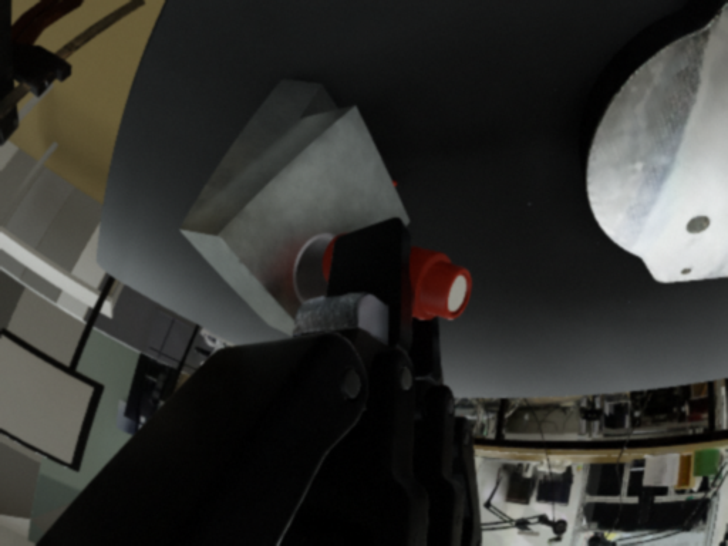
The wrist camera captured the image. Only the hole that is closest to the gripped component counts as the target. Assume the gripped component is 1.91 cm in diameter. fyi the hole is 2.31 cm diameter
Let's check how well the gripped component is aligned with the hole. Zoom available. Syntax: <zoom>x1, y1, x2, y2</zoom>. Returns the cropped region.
<zoom>270, 120, 520, 370</zoom>
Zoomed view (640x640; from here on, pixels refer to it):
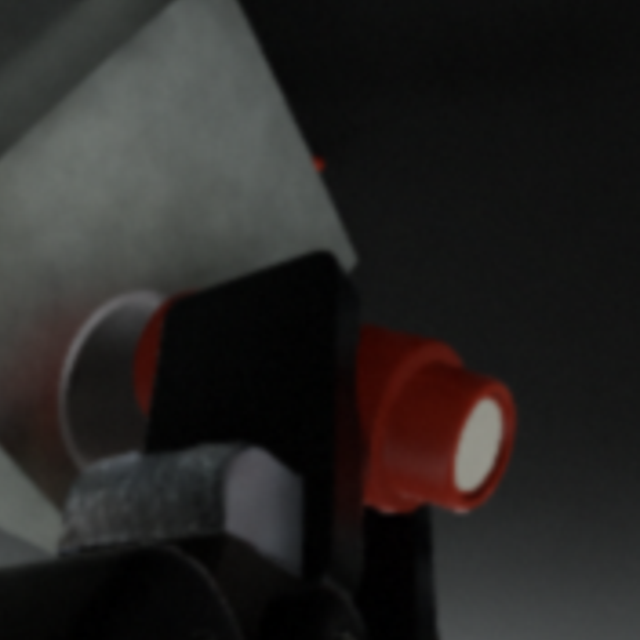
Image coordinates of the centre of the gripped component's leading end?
(188, 360)
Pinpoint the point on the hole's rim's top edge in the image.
(157, 302)
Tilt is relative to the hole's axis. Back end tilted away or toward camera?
toward
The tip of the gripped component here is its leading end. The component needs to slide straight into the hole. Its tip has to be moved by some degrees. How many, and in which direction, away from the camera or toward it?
2 degrees, toward the camera.
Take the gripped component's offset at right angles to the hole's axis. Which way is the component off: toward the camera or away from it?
Away from the camera, 5.9 mm.
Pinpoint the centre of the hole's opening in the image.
(138, 391)
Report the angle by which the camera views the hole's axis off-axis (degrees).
43°
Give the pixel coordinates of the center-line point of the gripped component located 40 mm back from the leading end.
(451, 437)
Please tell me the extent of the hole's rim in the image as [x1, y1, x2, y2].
[66, 300, 201, 480]
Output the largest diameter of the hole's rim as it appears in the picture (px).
182 px
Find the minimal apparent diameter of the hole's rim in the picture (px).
132 px
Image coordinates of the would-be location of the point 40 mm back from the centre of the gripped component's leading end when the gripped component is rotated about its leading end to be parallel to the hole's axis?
(464, 413)
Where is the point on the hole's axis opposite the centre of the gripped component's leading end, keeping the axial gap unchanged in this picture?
(148, 394)
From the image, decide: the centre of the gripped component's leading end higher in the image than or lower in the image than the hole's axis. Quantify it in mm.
higher, 5.3 mm
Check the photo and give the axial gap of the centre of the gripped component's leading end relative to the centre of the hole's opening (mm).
1.8 mm
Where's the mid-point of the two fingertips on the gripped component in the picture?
(301, 349)
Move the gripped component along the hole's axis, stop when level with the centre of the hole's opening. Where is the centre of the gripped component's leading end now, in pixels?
(178, 358)
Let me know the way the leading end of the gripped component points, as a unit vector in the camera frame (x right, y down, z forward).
[-0.71, -0.22, 0.67]
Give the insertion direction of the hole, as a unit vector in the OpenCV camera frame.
[-0.75, -0.16, 0.64]
